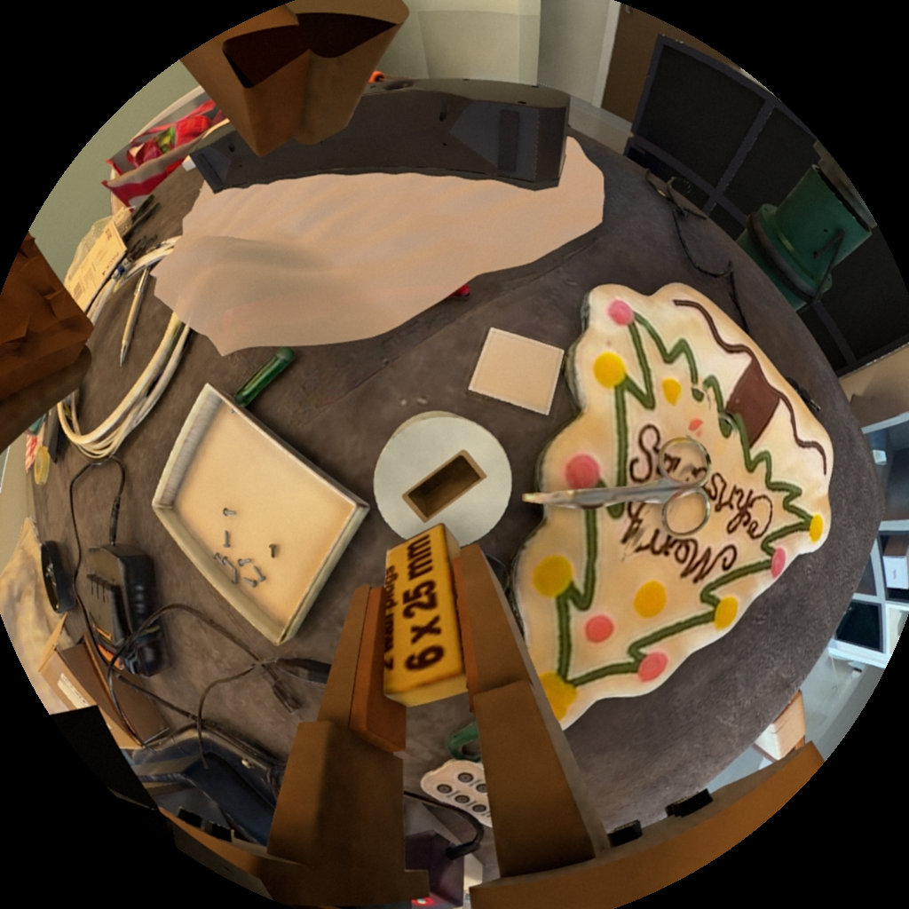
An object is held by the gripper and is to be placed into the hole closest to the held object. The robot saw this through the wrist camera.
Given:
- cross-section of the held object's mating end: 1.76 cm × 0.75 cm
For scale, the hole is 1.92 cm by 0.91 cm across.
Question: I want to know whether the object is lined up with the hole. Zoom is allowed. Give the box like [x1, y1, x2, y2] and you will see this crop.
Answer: [240, 400, 610, 770]
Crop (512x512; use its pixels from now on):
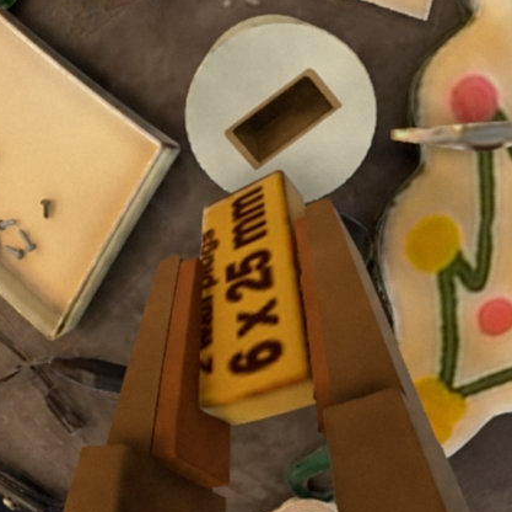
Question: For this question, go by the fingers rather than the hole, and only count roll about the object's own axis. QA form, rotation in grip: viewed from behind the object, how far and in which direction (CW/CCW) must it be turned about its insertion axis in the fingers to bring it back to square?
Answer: 6° CW
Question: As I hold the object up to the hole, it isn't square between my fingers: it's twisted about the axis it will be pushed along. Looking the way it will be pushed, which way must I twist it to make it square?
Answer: Clockwise
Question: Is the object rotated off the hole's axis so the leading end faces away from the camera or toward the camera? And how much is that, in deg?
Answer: toward, 15 deg
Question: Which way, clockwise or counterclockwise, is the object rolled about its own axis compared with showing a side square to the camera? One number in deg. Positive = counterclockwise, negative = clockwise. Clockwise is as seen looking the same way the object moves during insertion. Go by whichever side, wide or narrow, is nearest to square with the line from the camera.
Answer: 32
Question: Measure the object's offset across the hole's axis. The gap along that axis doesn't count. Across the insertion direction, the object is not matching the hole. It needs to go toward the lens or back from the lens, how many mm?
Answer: Toward the lens, 11.6 mm.
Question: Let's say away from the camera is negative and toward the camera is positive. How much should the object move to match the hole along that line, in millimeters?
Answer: +11.6 mm
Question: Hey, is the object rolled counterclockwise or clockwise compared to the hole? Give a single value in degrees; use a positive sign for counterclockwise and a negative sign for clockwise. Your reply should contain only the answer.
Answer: -5
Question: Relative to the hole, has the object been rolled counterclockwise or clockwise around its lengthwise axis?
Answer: clockwise
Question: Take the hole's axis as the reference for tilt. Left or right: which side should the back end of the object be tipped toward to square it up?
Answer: Right
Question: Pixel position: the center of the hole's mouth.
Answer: [282, 119]
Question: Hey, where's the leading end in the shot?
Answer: [252, 197]
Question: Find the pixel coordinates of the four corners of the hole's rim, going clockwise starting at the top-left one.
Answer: [230, 130], [307, 72], [334, 107], [258, 164]
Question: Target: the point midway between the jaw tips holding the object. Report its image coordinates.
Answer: [258, 262]
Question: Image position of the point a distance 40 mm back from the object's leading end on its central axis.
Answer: [261, 396]
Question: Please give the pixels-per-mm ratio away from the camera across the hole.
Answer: 4.8
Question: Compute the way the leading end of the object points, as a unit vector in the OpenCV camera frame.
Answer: [-0.10, -0.42, 0.90]
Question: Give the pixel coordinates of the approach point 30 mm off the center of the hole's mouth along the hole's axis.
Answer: [300, 176]
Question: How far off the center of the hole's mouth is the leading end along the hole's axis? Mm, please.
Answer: 9.4 mm
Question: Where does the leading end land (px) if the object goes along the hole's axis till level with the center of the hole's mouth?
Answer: [251, 178]
